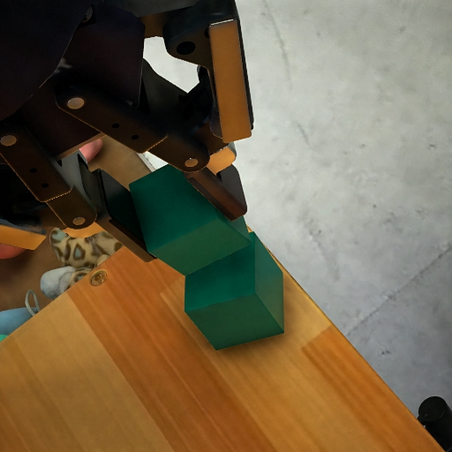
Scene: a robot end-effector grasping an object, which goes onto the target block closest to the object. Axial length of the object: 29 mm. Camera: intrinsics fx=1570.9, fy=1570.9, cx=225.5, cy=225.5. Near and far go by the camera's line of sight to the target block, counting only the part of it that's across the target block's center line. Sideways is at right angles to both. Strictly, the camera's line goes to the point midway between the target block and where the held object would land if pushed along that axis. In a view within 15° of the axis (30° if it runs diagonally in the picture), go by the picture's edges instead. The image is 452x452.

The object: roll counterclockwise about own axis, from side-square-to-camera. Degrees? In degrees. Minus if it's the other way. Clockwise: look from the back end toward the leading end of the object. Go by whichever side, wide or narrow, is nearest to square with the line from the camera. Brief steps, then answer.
Across its leading end, its midline runs from [174, 243] to [241, 209]
Square to the camera, that would run from [184, 258] to [231, 195]
So it's rolled about 32° clockwise
Answer: -32
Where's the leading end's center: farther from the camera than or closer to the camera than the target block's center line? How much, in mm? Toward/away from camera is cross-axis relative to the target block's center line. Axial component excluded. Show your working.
Leading end at [207, 226], target block at [218, 270]
Gap along the axis ≈ 20.0 mm
Pushed straight on, it lands at [230, 257]
Its miss has a component of 4.1 px farther from the camera
Scale that way ≈ 1.91 px/mm
Offset = 4.1 / 1.91 = 2.1 mm
Answer: Farther, 2.1 mm
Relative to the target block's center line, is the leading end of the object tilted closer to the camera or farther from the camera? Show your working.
Leading end at [207, 226]
20 mm back along its center line: [183, 208]
If it were straight, that would be at [184, 195]
The difference has a component of 8.8 px closer to the camera
At about 1.92 px/mm, that's 8.8 / 1.92 = 4.6 mm
Its back end leans asin(4.6 / 20) = 13° that way, so its leading end points farther from the camera
Answer: Farther
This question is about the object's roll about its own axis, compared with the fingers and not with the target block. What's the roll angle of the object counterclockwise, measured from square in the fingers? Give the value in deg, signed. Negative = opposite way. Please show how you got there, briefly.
Across its leading end, its midline runs from [174, 243] to [241, 209]
Square in the fingers, that would run from [174, 243] to [242, 210]
So it's rolled about 1° counterclockwise
Answer: 1
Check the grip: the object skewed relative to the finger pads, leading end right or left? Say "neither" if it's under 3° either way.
neither
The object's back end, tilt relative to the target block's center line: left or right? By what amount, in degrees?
Left, 9°
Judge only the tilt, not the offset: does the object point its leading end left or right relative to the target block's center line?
Right
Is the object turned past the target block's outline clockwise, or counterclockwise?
counterclockwise
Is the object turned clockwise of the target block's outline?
No.
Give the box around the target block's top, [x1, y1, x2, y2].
[183, 229, 254, 312]
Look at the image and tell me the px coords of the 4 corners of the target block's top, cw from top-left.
[184, 249], [254, 229], [254, 293], [183, 312]
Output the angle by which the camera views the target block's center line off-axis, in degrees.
44°
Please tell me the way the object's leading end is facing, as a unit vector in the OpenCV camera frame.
[0.43, 0.32, 0.84]
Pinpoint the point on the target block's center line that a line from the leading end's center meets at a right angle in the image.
[196, 240]
